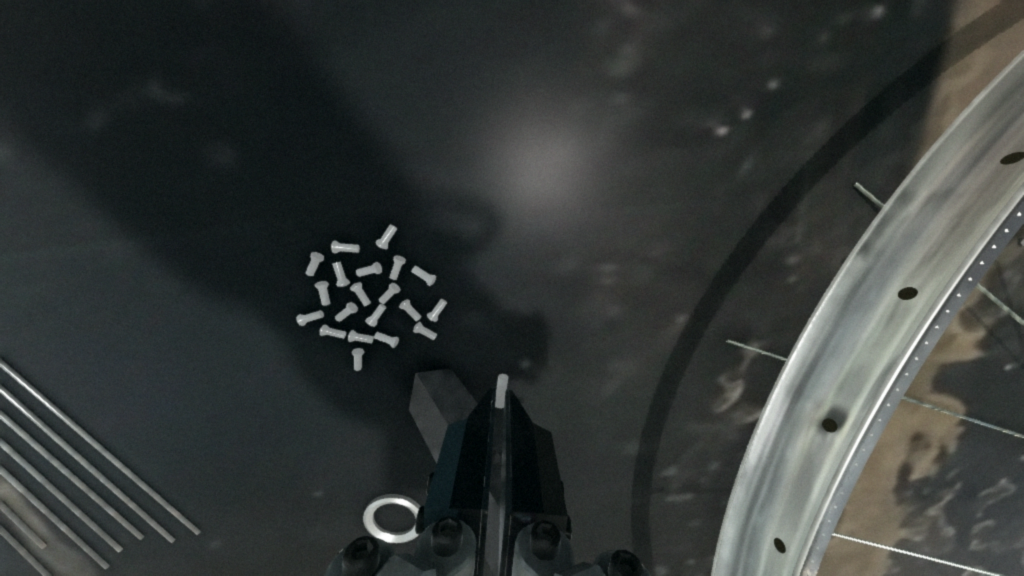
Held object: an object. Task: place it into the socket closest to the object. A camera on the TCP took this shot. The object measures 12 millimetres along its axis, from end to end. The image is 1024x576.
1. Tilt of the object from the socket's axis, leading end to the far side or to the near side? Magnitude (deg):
Far side, 3.4°

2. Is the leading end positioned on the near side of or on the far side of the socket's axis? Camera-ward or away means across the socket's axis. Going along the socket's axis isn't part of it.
Near side

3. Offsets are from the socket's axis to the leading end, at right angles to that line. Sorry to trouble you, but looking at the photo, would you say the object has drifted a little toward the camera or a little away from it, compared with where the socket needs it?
toward

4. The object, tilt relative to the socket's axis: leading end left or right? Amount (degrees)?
Right, 5.8°

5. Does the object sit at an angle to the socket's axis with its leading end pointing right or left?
Right

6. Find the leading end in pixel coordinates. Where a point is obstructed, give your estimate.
(499, 404)

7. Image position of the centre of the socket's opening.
(490, 456)

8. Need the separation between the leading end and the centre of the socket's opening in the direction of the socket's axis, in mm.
26 mm

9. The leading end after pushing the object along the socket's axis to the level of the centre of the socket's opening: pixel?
(484, 459)

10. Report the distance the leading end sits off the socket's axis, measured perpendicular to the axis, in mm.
3 mm
